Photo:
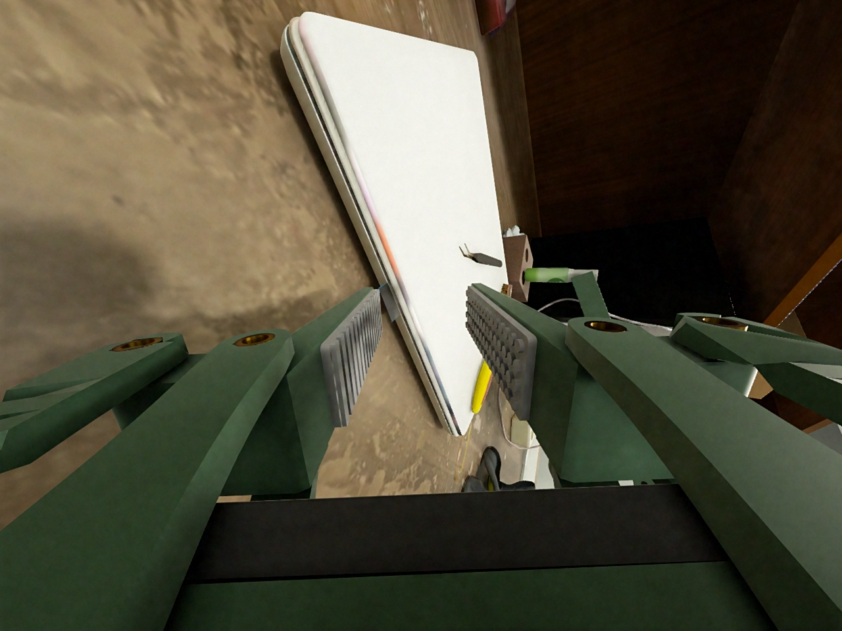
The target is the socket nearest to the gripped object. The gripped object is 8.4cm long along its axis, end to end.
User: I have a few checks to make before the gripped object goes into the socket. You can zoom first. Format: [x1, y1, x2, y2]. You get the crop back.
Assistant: [500, 220, 600, 320]
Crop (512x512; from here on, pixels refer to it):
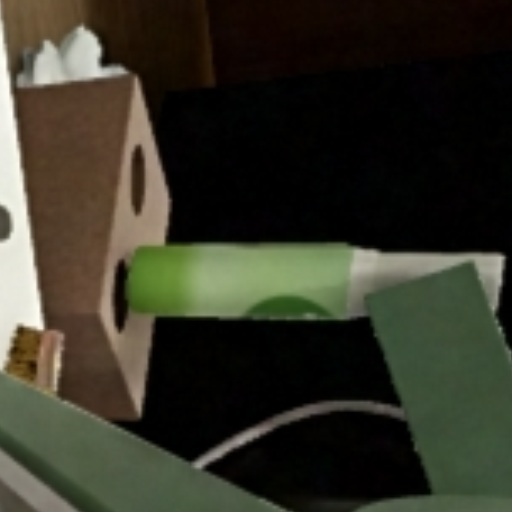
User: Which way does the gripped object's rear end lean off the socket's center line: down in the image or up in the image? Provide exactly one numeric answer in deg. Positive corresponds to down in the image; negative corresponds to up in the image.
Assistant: 4
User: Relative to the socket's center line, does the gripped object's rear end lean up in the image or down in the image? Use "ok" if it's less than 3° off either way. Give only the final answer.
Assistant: Down
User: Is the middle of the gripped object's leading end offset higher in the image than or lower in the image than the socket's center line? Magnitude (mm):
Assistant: 4.3 mm higher
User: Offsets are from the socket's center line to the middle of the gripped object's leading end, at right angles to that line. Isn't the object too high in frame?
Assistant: Yes
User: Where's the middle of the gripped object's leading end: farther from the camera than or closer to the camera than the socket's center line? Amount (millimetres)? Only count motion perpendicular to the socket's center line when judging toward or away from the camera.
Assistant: Can't tell exactly from this view: probably between 12.0 mm closer and 6.0 mm farther. A closer look or another angle would help.
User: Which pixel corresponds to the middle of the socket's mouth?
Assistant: (120, 295)
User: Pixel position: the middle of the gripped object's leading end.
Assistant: (133, 279)
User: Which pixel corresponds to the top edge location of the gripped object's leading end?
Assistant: (136, 244)
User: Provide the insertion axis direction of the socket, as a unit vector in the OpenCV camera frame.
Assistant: [-0.83, -0.05, 0.56]
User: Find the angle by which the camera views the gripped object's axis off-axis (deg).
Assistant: 78
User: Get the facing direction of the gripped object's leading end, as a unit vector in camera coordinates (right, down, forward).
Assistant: [-0.82, -0.11, 0.55]
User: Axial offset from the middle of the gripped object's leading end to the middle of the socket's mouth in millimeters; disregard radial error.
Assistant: 3.4 mm
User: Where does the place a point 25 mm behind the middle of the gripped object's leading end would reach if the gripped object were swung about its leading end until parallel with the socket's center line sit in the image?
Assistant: (233, 275)
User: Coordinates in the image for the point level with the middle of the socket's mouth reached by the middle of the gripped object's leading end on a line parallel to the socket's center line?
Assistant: (120, 280)
